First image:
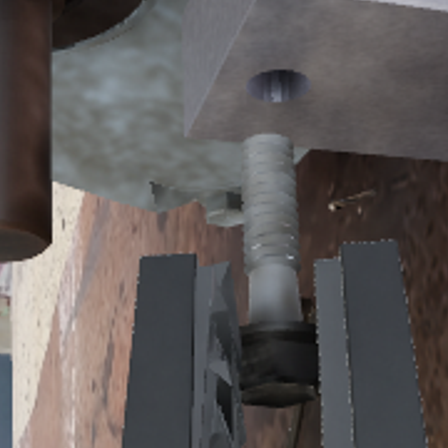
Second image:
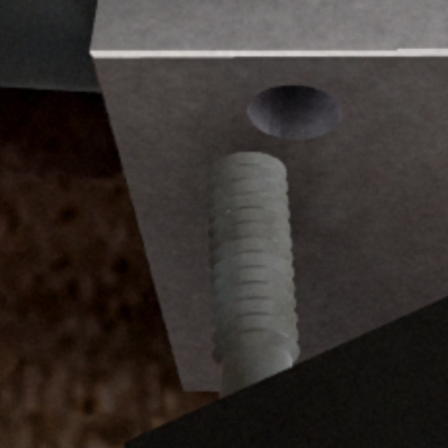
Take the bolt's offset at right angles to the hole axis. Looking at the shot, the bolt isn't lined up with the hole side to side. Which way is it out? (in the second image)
Left
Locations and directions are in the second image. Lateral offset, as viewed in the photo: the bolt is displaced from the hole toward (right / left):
Left
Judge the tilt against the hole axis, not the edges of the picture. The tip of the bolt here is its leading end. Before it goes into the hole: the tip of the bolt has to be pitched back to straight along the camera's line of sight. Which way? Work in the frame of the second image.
Toward the lens
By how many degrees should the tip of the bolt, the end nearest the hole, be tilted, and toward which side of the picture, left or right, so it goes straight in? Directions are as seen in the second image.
6° to the right
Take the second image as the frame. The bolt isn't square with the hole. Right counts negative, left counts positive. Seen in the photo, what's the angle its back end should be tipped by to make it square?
6°
